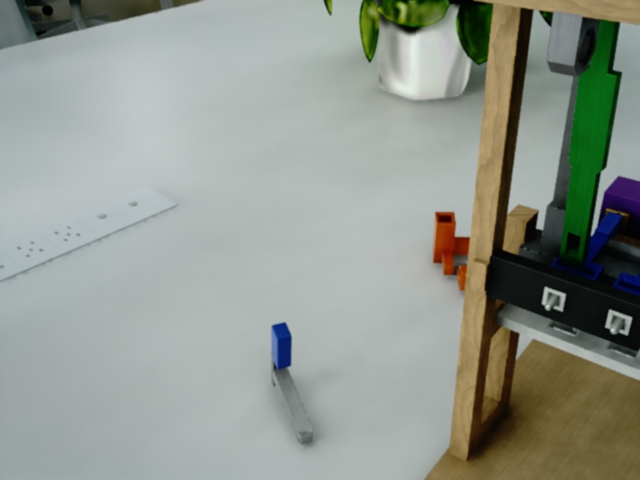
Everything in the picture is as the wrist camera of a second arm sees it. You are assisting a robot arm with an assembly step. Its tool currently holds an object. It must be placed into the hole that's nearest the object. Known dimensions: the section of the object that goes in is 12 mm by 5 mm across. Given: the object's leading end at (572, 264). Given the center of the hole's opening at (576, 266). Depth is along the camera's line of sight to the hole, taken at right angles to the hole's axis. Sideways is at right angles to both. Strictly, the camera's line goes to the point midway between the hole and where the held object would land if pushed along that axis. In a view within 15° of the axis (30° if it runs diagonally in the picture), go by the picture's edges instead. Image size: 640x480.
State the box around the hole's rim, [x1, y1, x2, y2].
[556, 257, 597, 276]
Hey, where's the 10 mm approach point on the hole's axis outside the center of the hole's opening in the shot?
(580, 249)
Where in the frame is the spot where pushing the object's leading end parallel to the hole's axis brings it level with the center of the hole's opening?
(571, 266)
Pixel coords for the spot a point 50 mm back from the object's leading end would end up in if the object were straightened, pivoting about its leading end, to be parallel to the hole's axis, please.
(589, 173)
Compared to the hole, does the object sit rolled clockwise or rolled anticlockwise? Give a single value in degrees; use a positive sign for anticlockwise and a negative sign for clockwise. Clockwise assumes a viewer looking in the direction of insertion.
-7
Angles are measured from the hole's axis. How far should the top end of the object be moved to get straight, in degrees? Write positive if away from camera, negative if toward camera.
+5°
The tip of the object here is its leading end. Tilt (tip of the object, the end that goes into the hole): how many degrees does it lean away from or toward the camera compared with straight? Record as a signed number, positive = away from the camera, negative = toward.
5°
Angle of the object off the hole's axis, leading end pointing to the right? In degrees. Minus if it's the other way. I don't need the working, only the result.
2
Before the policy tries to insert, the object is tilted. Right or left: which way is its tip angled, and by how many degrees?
Right, 2 degrees
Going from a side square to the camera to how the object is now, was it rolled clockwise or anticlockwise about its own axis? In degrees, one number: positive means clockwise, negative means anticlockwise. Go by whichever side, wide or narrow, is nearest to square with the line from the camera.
24
